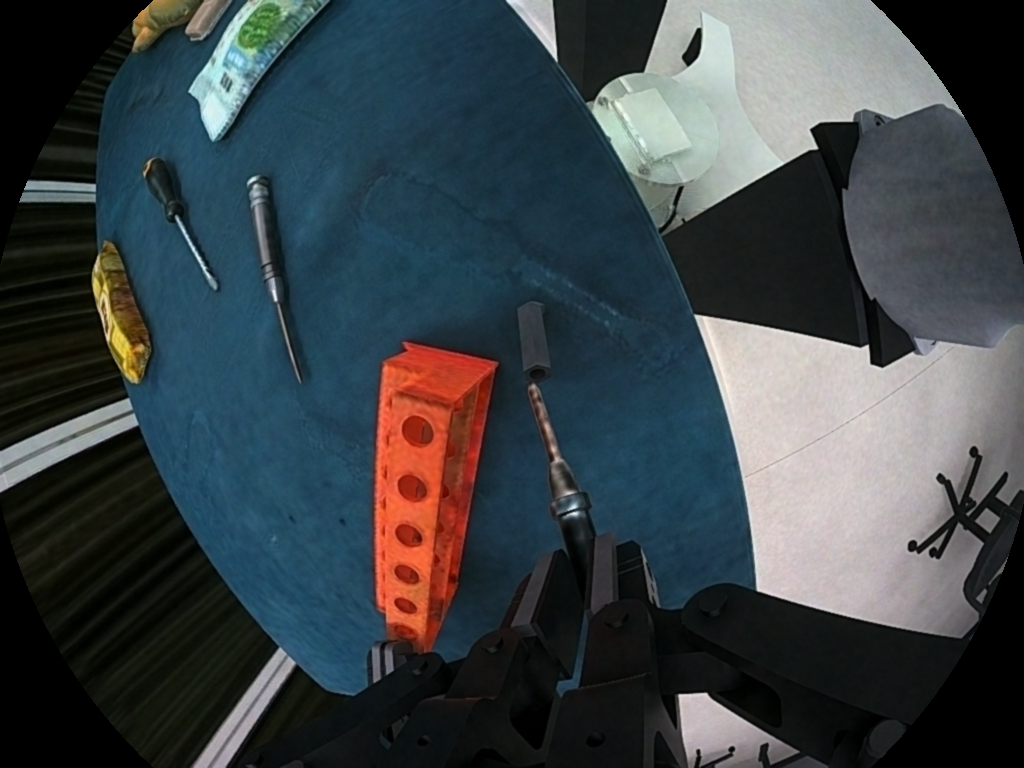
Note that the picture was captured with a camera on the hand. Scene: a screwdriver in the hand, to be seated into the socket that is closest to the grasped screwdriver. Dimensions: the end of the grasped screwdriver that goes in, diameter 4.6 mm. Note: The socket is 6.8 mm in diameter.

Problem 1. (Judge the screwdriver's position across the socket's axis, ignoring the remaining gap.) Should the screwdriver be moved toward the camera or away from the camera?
away from the camera
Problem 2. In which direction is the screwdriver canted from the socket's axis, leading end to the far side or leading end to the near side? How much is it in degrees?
Near side, 5°
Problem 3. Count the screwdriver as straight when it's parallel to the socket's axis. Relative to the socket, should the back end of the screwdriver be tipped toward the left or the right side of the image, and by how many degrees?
Toward the left side, 10 degrees
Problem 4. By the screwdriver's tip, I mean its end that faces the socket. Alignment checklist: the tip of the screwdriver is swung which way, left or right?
left
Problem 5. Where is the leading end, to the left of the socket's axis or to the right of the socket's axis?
Left
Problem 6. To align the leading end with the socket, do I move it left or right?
Right
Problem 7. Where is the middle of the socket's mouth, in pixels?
(537, 374)
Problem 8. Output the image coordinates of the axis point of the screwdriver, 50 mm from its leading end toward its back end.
(570, 505)
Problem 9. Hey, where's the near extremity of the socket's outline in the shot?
(537, 368)
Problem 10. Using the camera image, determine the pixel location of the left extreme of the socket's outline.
(529, 375)
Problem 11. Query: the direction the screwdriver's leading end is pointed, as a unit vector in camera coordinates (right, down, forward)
[-0.23, -0.81, 0.54]
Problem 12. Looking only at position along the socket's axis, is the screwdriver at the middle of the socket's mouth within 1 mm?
No
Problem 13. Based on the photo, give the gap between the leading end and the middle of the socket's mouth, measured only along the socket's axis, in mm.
5.1 mm
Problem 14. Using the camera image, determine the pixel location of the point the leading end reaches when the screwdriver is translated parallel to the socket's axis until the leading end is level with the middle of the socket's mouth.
(530, 373)
